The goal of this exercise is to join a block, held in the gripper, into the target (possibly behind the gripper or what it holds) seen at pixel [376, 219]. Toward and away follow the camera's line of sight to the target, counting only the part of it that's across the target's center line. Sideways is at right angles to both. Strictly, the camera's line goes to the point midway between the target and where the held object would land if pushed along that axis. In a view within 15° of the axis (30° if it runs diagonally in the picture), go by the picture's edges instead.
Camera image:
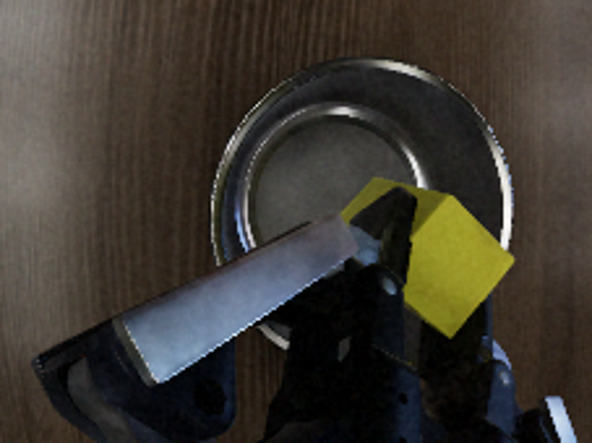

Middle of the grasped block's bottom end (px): (375, 232)
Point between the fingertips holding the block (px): (423, 242)
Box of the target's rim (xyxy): [218, 63, 508, 365]
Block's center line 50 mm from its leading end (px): (437, 260)
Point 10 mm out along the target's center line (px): (387, 222)
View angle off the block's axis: 22°
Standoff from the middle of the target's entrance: 2 mm
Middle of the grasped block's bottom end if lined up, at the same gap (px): (378, 219)
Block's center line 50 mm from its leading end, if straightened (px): (439, 257)
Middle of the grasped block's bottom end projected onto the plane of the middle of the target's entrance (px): (374, 231)

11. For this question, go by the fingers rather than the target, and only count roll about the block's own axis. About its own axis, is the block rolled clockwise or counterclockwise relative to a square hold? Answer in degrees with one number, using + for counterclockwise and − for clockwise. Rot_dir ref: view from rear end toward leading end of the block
-1
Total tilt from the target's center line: 1°
